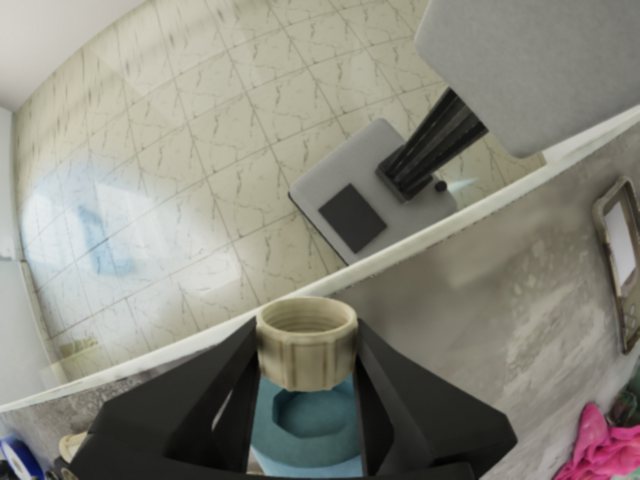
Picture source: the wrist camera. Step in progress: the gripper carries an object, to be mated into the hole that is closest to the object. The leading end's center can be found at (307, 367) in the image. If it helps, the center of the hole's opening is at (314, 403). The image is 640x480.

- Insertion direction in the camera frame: [0.14, 0.96, 0.25]
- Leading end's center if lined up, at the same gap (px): (305, 362)
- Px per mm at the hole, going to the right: 2.1
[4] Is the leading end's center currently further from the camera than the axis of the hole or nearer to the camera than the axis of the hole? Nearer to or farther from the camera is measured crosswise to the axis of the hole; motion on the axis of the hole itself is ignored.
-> Nearer
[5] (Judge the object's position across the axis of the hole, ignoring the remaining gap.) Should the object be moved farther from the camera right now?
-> Yes
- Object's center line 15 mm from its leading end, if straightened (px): (301, 338)
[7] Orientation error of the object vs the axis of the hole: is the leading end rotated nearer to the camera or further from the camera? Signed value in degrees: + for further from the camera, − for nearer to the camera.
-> -5
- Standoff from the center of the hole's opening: 26 mm
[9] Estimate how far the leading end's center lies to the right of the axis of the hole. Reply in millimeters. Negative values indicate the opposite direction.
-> 0
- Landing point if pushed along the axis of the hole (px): (316, 409)
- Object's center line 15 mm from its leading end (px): (306, 335)
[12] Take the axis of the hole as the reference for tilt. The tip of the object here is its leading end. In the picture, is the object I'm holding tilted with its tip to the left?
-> Yes
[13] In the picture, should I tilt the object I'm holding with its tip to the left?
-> No
